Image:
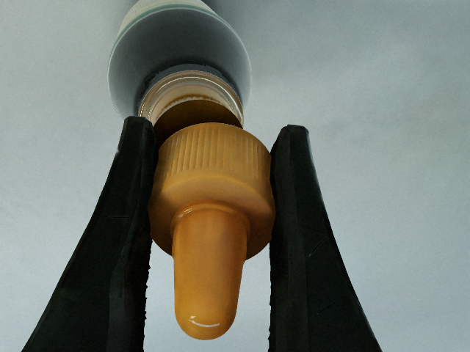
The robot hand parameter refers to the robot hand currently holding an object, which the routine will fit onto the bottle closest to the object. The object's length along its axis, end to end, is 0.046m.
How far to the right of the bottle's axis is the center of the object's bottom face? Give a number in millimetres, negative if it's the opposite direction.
2.3
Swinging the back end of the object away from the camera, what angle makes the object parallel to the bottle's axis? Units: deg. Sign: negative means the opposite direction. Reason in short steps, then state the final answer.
Leading end at (214, 172)
30 mm back along its center line: (208, 263)
If it were straight, that would be at (233, 235)
The difference has a component of 23.6 px further from the camera
At about 4.03 px/mm, that's 23.6 / 4.03 = 5.9 mm
Its back end leans asin(5.9 / 30) = 11° that way, so its leading end points nearer to the camera
Final answer: -11
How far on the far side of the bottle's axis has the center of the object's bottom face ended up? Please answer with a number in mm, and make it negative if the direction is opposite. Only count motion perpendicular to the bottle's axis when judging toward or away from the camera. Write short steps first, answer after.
Leading end at (214, 172), bottle at (198, 146)
Gap along the axis ≈ 4.5 mm
Pushed straight on, it lands at (212, 164)
Its miss has a component of 21.2 px further from the camera
Scale that way ≈ 3.48 px/mm
Offset = 21.2 / 3.48 = 6.1 mm
Final answer: 6.1
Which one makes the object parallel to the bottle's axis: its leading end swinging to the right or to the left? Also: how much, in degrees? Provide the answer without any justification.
12 degrees left
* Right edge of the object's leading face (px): (273, 163)
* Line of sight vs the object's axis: 39 degrees
